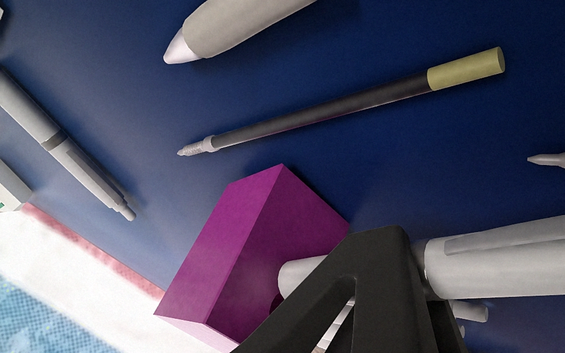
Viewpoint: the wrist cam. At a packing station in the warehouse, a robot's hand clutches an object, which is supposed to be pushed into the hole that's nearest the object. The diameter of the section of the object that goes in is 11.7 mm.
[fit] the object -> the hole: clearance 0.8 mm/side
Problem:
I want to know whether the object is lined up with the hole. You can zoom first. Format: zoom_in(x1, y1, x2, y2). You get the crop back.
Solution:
zoom_in(160, 133, 380, 353)
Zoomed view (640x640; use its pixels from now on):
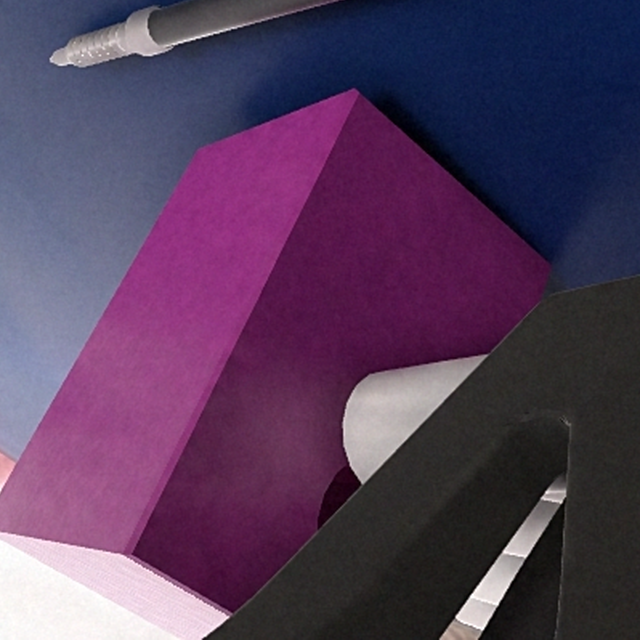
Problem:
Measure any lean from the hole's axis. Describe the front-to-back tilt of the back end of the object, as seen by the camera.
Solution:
Leaning away from the camera
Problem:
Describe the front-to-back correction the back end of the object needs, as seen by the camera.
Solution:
Leaning toward the camera
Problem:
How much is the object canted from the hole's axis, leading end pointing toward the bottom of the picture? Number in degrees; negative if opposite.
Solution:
+3.9
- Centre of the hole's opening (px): [373, 527]
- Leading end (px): [388, 433]
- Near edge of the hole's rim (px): [317, 526]
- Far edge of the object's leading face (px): [431, 437]
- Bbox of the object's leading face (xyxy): [342, 371, 431, 495]
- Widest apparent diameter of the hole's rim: 150 px
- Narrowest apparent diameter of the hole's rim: 107 px
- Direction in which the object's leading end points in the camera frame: [-0.66, 0.27, 0.70]
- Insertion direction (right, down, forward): [-0.62, 0.21, 0.75]
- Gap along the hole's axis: 2 mm
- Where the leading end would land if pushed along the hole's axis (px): [373, 433]
